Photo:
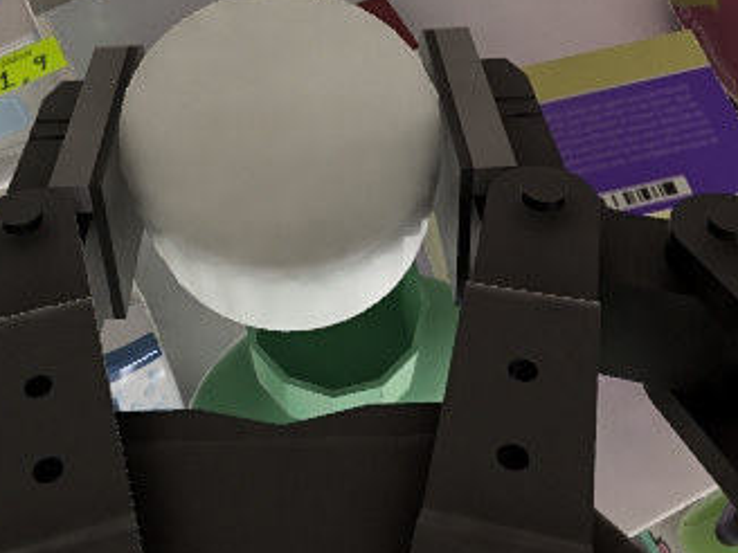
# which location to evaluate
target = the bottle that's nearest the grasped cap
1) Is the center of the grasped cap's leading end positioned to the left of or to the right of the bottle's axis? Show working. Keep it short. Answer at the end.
Lower end at (287,198), bottle at (333,302)
Gap along the axis ≈ 52.5 mm
Pushed straight on, it lands at (298,303)
Its miss has a component of 35.3 px left
Scale that way ≈ 5.01 px/mm
Offset = 35.3 / 5.01 = 7.0 mm
Final answer: Left
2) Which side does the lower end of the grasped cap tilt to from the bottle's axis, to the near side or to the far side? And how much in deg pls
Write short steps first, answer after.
Lower end at (287,198)
30 mm back along its center line: (280,132)
If it were straight, that would be at (278,107)
The difference has a component of 23.9 px to the near side
At about 6.73 px/mm, that's 23.9 / 6.73 = 3.6 mm
Its top leans asin(3.6 / 30) = 7° that way, so its lower end points to the far side
Final answer: 7 degrees to the far side
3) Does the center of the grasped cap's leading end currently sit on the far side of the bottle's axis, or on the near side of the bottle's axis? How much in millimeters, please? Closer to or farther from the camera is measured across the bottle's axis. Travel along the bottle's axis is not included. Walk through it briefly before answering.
Lower end at (287,198), bottle at (333,302)
Gap along the axis ≈ 52.5 mm
Pushed straight on, it lands at (298,303)
Its miss has a component of 0.1 px to the near side
Scale that way ≈ 4.89 px/mm
Offset = 0.1 / 4.89 = 0.0 mm
Final answer: 0.0 mm
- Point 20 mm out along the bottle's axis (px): (333,268)
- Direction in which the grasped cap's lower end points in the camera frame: [0.08, 0.41, 0.91]
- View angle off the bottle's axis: 18 degrees
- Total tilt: 7 degrees
